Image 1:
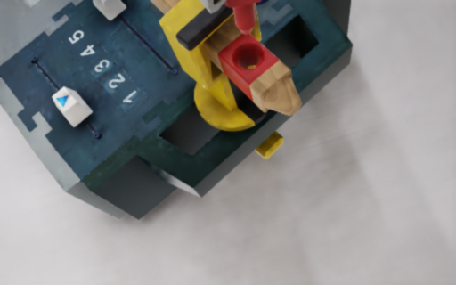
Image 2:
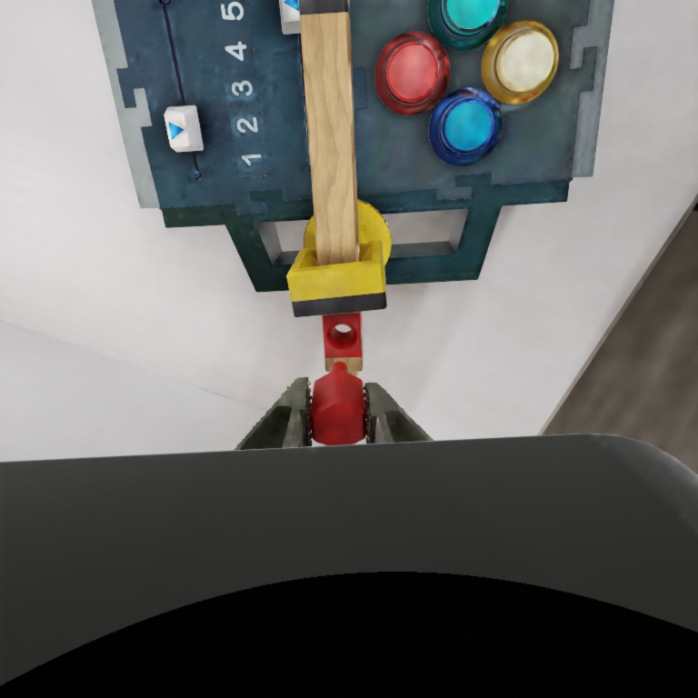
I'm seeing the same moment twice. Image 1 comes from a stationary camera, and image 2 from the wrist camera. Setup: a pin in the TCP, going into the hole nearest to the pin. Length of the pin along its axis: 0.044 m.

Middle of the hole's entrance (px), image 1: [248, 56]
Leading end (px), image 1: [246, 31]
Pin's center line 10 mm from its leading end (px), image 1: [244, 12]
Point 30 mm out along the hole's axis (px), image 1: [237, 8]
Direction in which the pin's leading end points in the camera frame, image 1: [0.12, 0.41, 0.90]
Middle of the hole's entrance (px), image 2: [341, 335]
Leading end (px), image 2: [339, 364]
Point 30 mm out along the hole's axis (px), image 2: [336, 369]
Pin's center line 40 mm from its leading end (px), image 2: [338, 420]
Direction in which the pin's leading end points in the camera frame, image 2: [-0.01, -0.41, 0.91]
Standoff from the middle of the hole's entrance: 19.9 mm
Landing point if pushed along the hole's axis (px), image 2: [342, 342]
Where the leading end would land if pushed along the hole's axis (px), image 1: [253, 61]
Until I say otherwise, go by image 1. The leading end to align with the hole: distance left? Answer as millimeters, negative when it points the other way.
1.6
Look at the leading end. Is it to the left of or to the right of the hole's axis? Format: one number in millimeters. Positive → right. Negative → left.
1.6
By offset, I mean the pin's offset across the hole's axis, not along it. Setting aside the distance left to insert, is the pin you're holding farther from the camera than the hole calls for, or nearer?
Nearer
